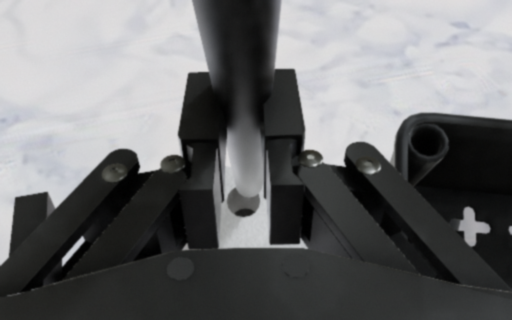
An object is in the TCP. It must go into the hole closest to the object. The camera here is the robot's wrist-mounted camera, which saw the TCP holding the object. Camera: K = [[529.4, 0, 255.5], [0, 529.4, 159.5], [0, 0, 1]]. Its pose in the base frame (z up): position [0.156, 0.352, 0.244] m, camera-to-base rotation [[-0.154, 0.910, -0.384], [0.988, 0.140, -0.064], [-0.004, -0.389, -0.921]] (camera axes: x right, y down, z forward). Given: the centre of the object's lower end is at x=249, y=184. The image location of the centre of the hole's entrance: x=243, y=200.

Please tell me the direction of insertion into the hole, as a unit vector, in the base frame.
[0.00, 0.00, -1.00]

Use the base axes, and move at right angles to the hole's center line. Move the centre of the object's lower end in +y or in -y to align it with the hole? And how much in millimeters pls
-y, 2.3 mm

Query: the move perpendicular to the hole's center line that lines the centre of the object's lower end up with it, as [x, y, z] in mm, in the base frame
[3.5, -2.3, 0.0]

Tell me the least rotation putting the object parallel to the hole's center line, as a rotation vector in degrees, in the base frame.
[2, -11, 0]

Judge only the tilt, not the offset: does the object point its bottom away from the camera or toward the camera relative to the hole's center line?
away

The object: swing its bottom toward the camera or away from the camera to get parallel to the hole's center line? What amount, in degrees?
toward, 12°

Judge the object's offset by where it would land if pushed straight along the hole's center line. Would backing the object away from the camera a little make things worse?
Yes

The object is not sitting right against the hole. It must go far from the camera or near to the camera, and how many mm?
Near to the camera, by 2.9 mm.

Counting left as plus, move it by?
3.0 mm

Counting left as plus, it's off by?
-3.0 mm
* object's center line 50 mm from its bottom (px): x=247, y=162
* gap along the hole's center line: 14.0 mm
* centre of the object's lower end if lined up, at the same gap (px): x=242, y=190
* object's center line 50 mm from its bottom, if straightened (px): x=246, y=135
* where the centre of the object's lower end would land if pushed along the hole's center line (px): x=249, y=194
